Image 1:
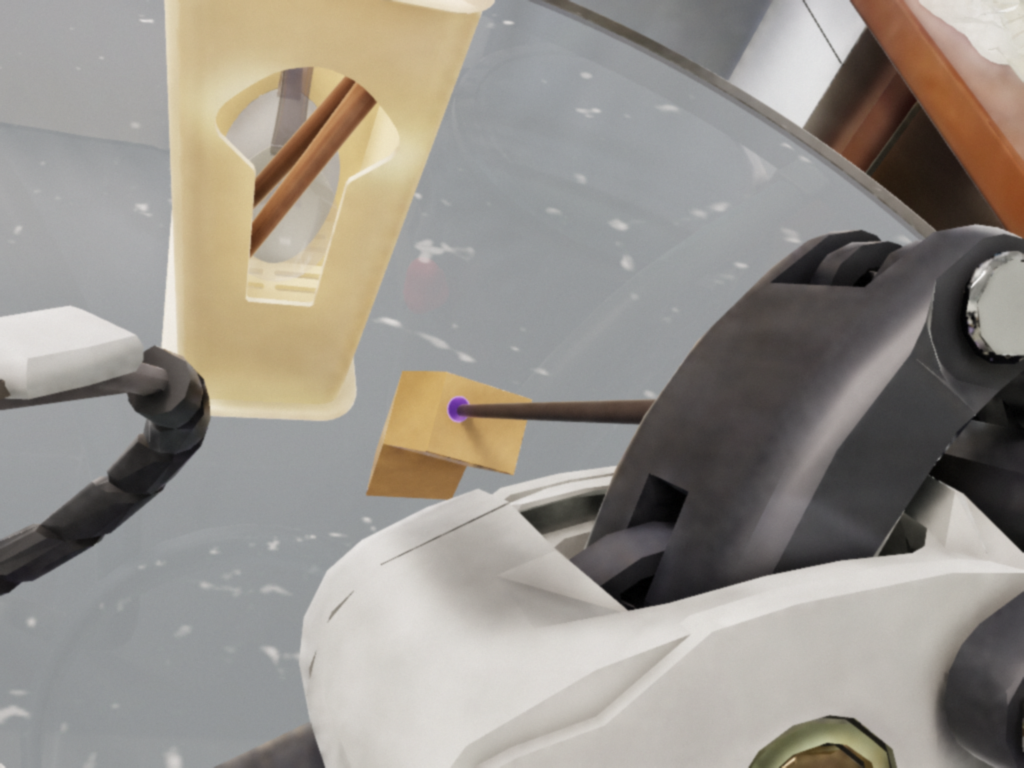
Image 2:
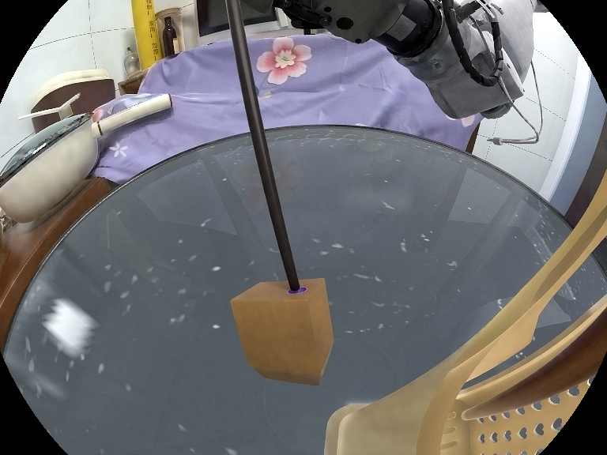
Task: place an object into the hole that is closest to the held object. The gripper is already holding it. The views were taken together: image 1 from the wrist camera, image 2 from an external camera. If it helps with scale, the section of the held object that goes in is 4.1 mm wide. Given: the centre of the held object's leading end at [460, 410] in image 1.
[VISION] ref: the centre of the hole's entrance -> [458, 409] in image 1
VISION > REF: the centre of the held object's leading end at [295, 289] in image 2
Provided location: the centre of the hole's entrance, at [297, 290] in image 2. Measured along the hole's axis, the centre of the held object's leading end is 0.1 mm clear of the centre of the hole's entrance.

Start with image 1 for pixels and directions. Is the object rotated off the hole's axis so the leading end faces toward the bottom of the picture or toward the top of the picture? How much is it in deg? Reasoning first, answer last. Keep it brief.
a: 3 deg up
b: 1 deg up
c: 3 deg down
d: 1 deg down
Leading end at [460, 410]
50 mm back along its center line: [571, 411]
If it were straight, that would be at [559, 420]
The difference has a component of 9.9 px toward the top of the picture
At about 4.16 px/mm, that's 9.9 / 4.16 = 2.4 mm
Its tail end leans asin(2.4 / 50) = 3° that way, so its leading end points toward the bottom of the picture
=> c
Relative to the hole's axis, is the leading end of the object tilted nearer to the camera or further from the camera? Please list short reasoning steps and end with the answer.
Leading end at [460, 410]
50 mm back along its center line: [571, 411]
If it were straight, that would be at [559, 420]
The difference has a component of 10.8 px further from the camera
At about 3.42 px/mm, that's 10.8 / 3.42 = 3.2 mm
Its tail end leans asin(3.2 / 50) = 4° that way, so its leading end points nearer to the camera
=> Nearer
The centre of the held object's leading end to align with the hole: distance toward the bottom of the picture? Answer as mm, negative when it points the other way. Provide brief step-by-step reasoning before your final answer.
Leading end at [460, 410], hole at [458, 409]
Gap along the axis ≈ 0.1 mm
Pushed straight in, it lands at [460, 410]
Its miss has a component of 1.5 px toward the bottom of the picture
Scale that way ≈ 3.52 px/mm
Offset = 1.5 / 3.52 = 0.4 mm
=> -0.4
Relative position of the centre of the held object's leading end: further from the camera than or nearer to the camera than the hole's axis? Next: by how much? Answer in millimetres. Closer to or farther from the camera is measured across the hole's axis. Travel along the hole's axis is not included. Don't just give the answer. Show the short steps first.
Image 1: leading end at [460, 410], hole at [458, 409]
Image 2: leading end at [295, 289], hole at [297, 290]
Let g be the gap along the axis, d the offset away from image 1's camera, and s the offset downward in image 1
s ≈ 0.4 mm
In image 1 it looks 0.6 mm out along the axis: 0.48 g + 0.88 d = 0.6
In image 2 it looks 0.3 mm out along the axis: 0.96 g + 0.07 d + 0.29 s = 0.3
Solving: g = 0.1 mm, d = 0.6 mm
=> 0.6 mm further
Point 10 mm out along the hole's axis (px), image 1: [476, 410]
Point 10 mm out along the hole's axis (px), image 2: [292, 263]
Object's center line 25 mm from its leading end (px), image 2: [278, 221]
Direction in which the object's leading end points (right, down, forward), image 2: [0.24, 0.97, 0.07]
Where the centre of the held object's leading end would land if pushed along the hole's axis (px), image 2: [295, 290]
